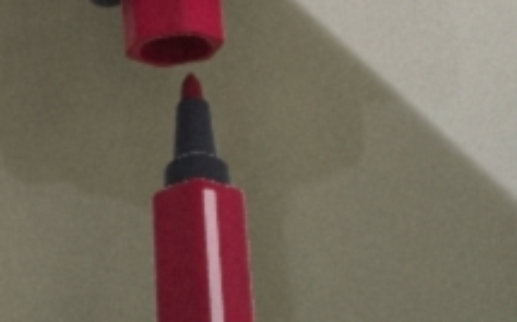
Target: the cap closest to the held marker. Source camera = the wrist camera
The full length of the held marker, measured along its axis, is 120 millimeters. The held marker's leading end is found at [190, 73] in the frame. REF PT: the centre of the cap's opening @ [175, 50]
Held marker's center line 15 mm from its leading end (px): [197, 184]
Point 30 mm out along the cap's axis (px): [196, 308]
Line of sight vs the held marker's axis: 53°
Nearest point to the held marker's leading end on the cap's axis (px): [177, 74]
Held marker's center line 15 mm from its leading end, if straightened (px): [201, 200]
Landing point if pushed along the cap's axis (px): [188, 48]
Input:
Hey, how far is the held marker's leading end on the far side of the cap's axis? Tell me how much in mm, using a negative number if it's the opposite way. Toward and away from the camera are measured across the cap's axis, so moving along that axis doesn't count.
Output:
0.0
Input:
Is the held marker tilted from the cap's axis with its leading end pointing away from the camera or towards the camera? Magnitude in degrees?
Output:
16° away
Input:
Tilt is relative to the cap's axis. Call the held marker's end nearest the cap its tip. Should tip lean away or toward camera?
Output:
toward
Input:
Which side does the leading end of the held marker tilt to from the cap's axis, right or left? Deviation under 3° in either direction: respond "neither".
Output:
neither
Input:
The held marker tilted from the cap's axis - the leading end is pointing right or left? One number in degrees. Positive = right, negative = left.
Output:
1
